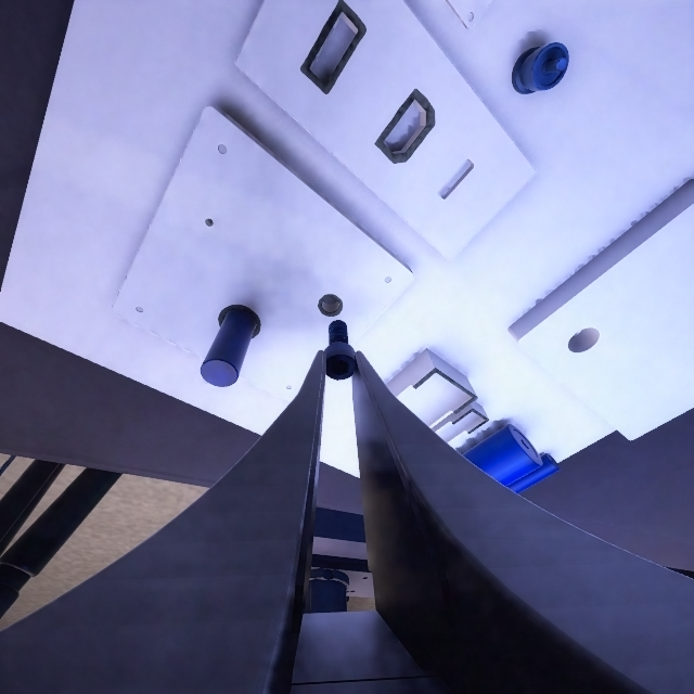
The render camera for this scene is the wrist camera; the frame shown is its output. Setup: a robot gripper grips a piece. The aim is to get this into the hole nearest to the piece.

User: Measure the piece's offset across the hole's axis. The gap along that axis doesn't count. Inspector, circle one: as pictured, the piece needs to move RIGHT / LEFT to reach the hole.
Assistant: Left
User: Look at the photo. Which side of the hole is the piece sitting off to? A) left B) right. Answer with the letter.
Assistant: B
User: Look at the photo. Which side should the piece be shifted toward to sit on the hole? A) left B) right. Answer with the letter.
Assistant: A
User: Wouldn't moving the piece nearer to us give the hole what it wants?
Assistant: No
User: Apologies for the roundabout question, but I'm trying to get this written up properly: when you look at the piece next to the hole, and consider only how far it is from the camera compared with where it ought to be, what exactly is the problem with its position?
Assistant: It's too close to the camera
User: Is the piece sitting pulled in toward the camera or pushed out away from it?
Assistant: Pulled in toward the camera, 6 mm.
